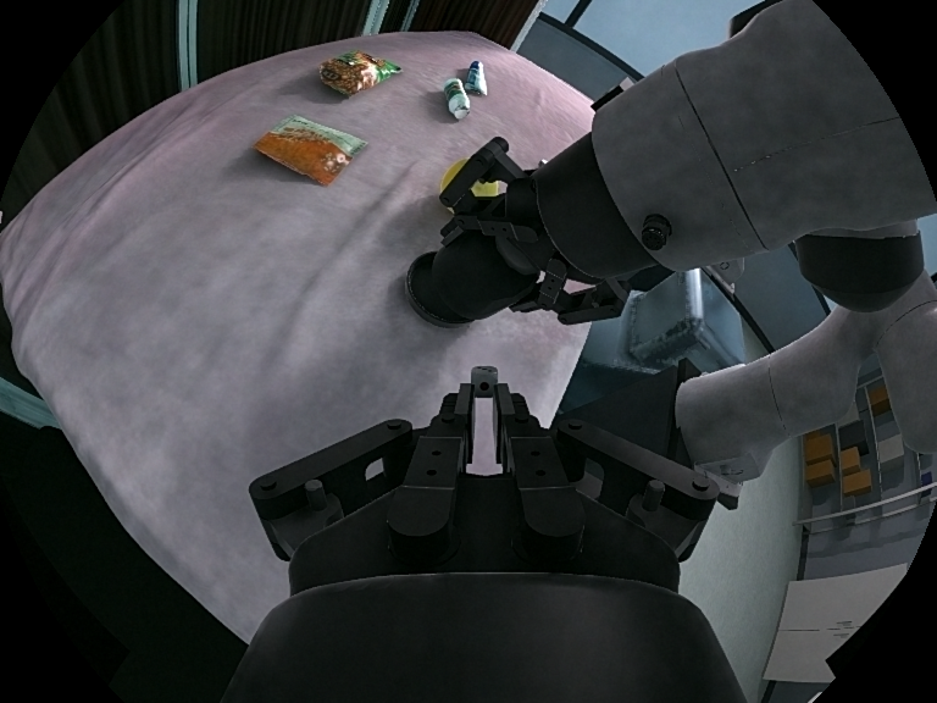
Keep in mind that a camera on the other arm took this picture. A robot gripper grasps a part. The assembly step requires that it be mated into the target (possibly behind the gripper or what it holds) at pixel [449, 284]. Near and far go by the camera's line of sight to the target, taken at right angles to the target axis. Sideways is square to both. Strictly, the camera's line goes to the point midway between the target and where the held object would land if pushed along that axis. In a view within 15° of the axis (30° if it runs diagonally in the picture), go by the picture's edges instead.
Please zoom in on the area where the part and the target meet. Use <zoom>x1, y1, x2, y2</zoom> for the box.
<zoom>360, 210, 530, 380</zoom>
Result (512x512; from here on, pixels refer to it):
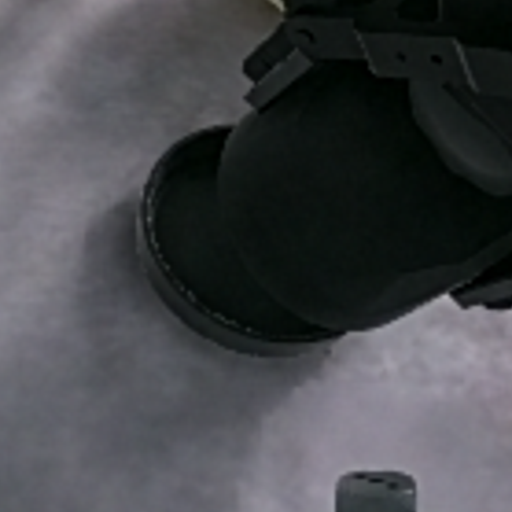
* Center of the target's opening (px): (270, 226)
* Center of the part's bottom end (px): (332, 209)
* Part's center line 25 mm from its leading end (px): (381, 175)
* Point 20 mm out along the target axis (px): (292, 190)
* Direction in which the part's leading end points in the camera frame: [-0.54, 0.20, 0.82]
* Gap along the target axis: 25 mm
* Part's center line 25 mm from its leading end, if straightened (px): (366, 159)
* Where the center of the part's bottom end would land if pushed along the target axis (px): (302, 253)
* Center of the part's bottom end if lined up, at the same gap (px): (298, 180)
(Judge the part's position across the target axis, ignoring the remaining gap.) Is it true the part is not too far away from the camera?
Yes
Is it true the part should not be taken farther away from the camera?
No
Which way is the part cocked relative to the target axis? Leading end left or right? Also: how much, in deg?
Left, 14°
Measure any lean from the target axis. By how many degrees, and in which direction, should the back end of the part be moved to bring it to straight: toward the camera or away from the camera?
3°, away from the camera
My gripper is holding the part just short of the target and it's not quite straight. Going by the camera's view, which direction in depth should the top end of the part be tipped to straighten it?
Away from the camera
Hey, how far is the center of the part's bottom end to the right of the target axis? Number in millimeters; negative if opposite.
13
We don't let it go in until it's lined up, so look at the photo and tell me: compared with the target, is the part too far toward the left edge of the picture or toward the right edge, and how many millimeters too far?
Toward the right edge, 13 mm
